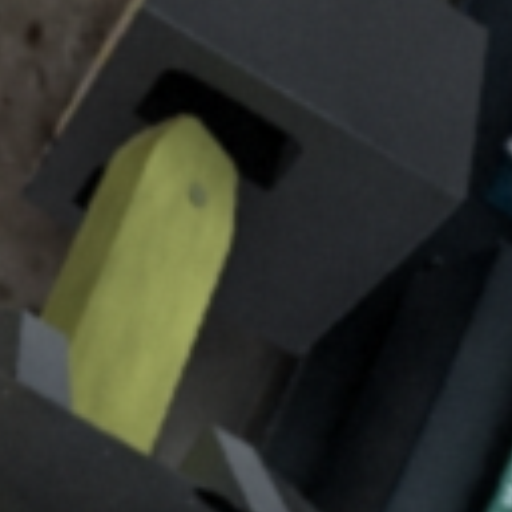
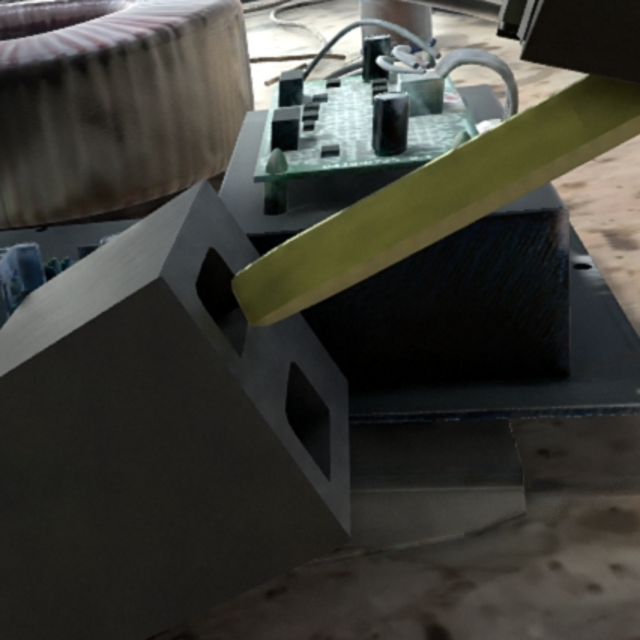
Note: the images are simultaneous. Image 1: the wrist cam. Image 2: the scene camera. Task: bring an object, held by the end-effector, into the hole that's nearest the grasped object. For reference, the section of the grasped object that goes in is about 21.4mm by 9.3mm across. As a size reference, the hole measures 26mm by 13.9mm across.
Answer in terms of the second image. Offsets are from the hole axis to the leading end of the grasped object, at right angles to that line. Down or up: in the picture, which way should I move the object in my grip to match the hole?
up

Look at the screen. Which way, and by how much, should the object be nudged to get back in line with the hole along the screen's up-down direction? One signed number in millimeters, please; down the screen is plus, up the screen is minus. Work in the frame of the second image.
-3.1 mm

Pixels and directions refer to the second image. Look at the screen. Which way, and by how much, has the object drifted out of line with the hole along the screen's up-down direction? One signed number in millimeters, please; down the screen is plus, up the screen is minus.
+3.1 mm

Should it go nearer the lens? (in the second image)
No

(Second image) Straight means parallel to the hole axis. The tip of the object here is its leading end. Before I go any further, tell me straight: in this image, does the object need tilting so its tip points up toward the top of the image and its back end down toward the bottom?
No

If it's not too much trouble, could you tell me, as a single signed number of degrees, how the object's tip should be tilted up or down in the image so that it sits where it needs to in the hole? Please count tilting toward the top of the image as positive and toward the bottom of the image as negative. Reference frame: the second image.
-3°
